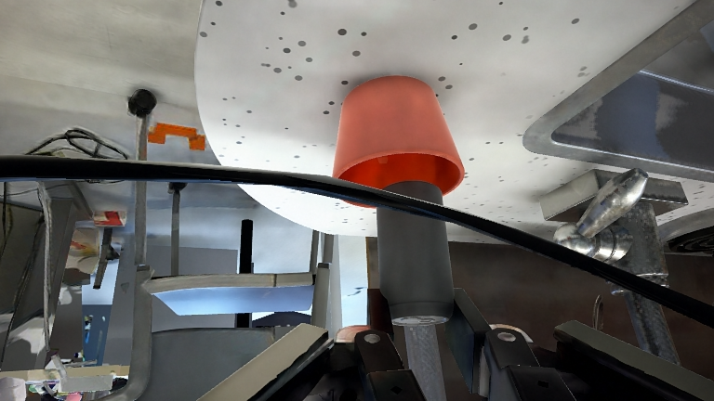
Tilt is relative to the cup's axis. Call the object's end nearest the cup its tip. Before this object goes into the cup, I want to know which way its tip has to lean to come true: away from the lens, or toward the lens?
Toward the lens

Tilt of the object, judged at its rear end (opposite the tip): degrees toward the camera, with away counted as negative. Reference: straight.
3°

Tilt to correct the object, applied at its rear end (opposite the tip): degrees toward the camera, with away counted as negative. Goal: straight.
-3°

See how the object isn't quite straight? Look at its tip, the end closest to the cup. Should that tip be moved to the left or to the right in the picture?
Left

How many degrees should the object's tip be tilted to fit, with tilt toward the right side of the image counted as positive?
-2°

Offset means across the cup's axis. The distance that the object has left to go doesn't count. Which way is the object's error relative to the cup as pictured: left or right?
Right

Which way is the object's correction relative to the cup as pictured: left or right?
Left
